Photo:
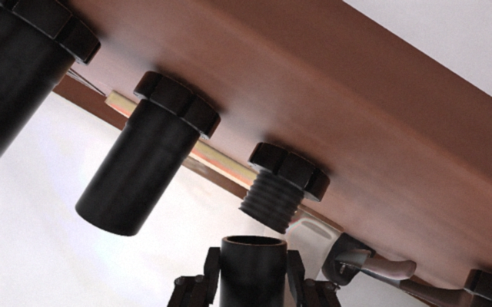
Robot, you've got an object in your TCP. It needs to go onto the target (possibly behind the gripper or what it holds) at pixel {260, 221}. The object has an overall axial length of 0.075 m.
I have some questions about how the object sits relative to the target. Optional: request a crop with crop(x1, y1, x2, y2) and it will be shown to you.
crop(170, 157, 320, 307)
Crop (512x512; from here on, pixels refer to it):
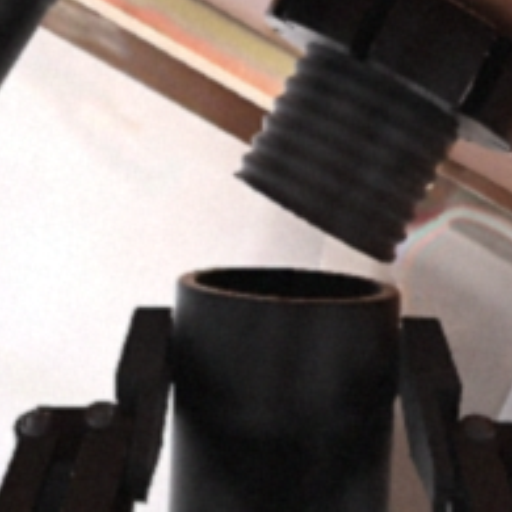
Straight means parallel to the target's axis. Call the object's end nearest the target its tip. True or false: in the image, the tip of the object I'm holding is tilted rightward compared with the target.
False
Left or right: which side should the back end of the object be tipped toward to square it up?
Left
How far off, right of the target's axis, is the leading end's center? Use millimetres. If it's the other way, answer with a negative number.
2.0
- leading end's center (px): (288, 282)
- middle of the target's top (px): (310, 218)
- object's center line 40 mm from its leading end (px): (278, 506)
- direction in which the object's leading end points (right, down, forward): [0.05, -0.98, 0.17]
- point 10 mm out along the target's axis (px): (285, 264)
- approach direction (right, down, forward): [0.49, -0.86, 0.14]
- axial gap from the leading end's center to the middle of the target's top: 12.6 mm
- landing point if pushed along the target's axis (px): (319, 223)
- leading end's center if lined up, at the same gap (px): (279, 276)
